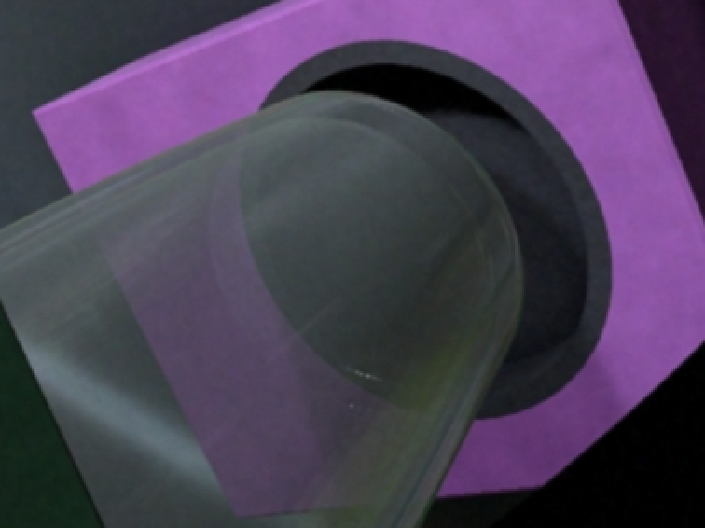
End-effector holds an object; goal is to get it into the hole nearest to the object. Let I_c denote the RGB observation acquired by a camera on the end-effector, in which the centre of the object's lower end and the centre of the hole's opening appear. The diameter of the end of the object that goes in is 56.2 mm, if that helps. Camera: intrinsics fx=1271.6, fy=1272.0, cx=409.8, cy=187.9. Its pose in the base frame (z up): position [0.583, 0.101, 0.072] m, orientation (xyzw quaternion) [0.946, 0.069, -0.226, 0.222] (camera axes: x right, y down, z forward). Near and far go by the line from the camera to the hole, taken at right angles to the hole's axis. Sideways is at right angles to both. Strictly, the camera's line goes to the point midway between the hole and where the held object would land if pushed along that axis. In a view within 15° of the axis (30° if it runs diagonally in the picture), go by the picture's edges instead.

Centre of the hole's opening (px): (413, 240)
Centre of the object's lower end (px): (371, 245)
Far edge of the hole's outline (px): (313, 328)
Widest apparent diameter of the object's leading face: 329 px
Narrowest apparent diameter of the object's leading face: 257 px
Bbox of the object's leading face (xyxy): [232, 90, 526, 388]
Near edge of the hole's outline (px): (532, 134)
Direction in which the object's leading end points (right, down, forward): [0.43, -0.39, 0.81]
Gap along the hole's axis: 3.4 mm
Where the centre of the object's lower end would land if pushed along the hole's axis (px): (382, 236)
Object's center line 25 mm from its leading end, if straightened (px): (288, 319)
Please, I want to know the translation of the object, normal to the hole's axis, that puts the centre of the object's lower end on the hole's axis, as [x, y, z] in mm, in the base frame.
[5.7, 0.9, 0.0]
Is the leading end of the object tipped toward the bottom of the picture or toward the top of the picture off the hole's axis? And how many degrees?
Up, 1 degree
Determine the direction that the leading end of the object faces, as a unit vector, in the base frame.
[-0.03, 0.00, -1.00]
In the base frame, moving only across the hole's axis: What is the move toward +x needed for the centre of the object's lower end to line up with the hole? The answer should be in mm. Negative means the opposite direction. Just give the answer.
5.7
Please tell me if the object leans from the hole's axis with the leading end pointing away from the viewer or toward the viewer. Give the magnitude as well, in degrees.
Away, 1 degree
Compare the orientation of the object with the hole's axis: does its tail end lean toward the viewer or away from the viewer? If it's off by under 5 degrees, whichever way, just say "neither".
neither
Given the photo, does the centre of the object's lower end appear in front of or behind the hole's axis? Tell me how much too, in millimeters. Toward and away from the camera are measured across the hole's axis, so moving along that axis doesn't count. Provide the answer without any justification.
Behind, 4.3 mm
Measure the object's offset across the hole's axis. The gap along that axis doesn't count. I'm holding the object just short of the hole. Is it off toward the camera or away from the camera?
It's off away from the camera.
